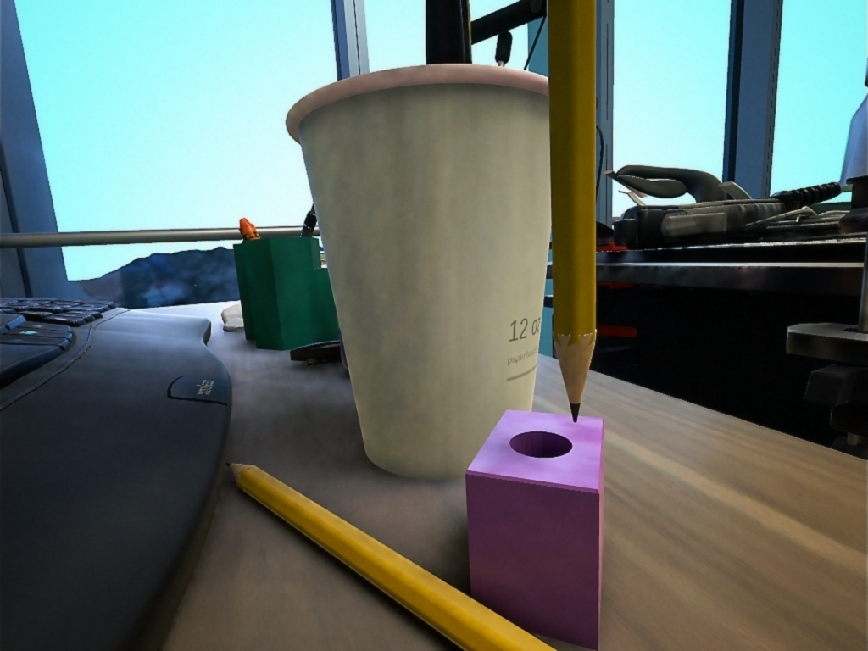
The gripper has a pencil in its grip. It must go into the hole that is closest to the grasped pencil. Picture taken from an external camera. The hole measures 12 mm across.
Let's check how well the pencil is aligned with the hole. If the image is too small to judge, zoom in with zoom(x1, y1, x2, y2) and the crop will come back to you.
zoom(480, 220, 780, 520)
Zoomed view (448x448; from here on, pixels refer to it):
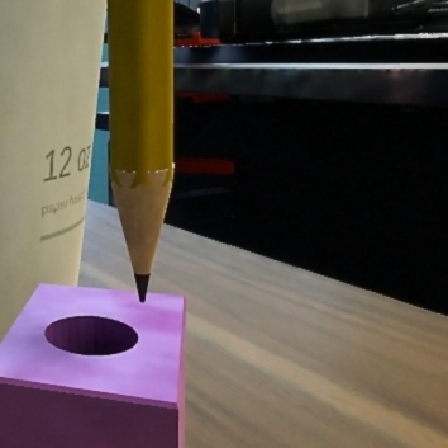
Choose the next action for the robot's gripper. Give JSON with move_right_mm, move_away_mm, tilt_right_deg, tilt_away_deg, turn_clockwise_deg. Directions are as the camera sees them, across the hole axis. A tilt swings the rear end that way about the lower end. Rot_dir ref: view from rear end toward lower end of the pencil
{"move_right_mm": -6.4, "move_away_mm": 2.1, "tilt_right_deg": 0, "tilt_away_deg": 4, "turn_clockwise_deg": 0}
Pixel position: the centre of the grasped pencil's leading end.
[142, 301]
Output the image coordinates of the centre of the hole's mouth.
[90, 334]
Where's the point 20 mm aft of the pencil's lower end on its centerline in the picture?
[140, 143]
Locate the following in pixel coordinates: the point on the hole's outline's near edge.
[89, 355]
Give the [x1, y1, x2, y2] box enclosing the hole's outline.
[44, 315, 138, 355]
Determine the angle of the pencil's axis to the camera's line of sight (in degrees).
64
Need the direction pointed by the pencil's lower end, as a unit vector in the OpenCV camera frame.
[0.08, 0.97, 0.22]
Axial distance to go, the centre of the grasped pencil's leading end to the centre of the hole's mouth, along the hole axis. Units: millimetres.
5.7 mm
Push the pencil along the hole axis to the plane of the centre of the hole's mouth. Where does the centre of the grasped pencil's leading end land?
[142, 344]
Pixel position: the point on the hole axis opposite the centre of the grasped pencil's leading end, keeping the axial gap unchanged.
[89, 292]
